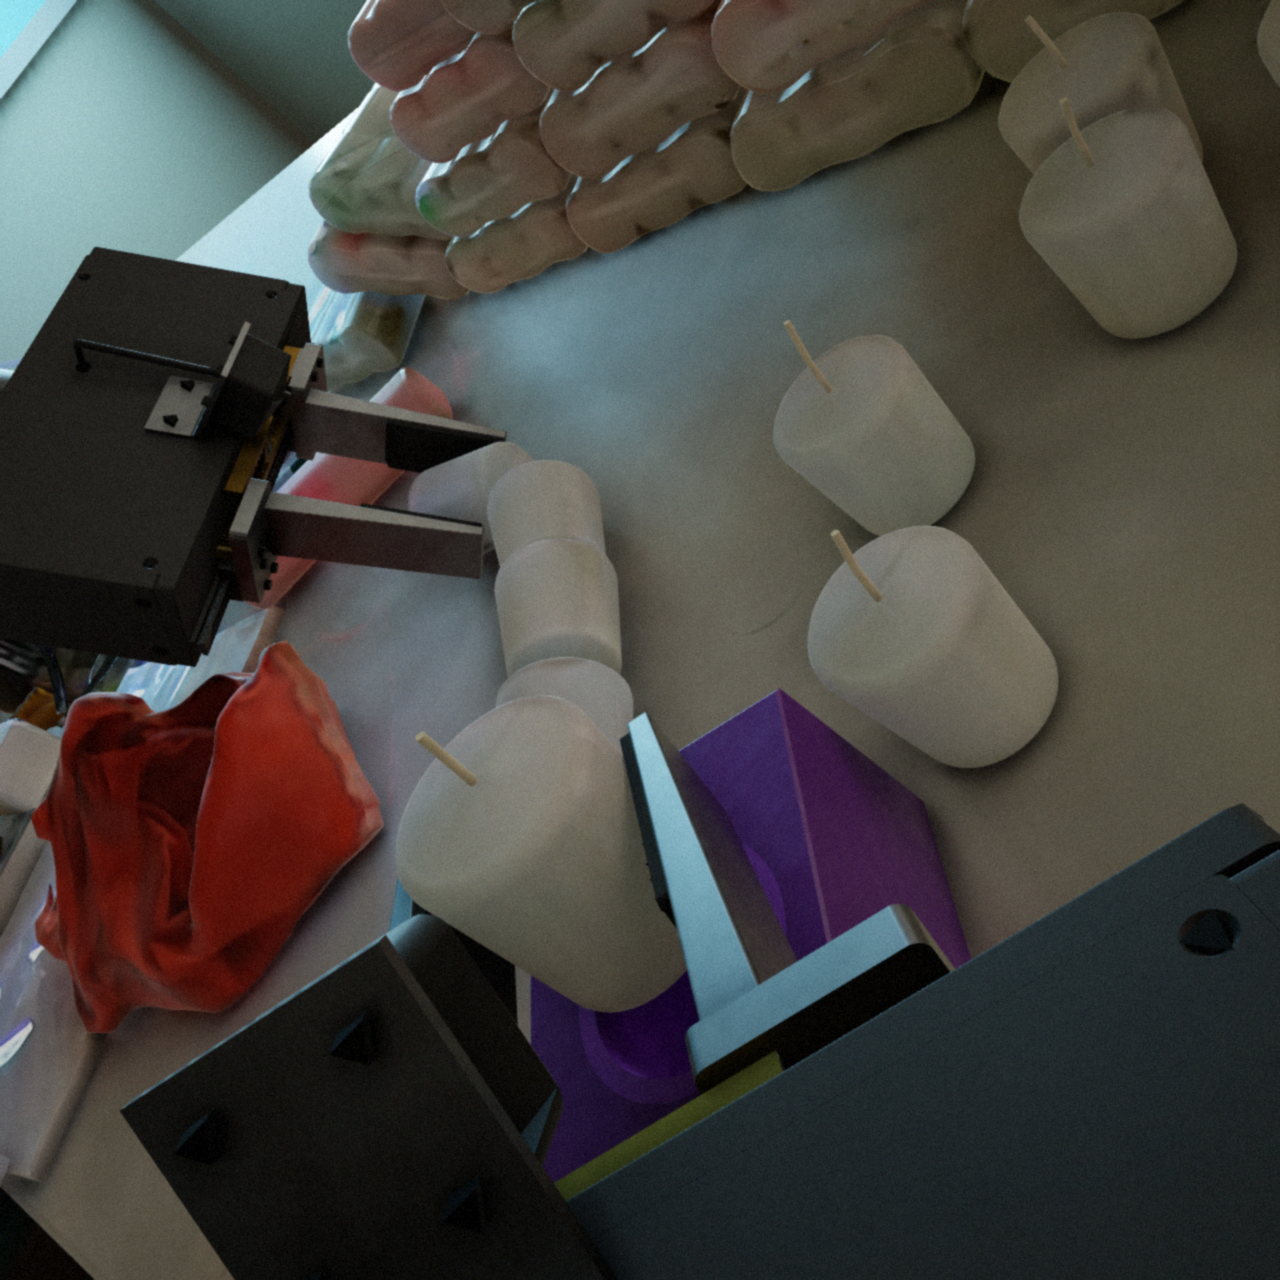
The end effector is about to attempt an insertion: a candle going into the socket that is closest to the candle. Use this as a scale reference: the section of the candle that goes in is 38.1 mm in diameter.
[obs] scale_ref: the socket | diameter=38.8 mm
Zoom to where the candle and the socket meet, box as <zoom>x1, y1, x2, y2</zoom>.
<zoom>170, 590, 860, 1280</zoom>
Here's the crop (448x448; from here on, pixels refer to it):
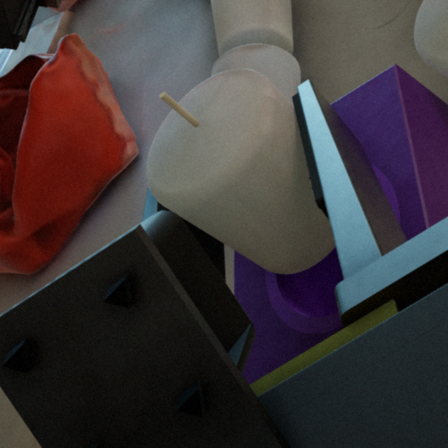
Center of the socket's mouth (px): [328, 241]
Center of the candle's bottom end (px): [305, 216]
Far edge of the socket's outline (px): [286, 219]
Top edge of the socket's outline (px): [361, 175]
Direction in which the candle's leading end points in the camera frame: [0.58, 0.61, 0.54]
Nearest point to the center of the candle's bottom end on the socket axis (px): [313, 233]
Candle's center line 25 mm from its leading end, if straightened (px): [238, 180]
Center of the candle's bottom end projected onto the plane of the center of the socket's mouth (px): [321, 224]
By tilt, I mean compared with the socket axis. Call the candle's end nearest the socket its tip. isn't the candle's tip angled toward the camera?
no
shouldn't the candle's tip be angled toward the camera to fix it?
yes
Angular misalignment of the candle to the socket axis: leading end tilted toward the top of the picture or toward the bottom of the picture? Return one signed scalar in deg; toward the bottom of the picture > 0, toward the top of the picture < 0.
+9
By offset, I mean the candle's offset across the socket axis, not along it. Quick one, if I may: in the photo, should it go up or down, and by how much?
Down, 3.1 mm
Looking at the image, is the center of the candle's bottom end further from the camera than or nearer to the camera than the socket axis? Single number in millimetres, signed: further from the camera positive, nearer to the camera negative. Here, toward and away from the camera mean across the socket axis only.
+5.6
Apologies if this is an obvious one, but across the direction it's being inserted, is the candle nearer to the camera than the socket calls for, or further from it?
further
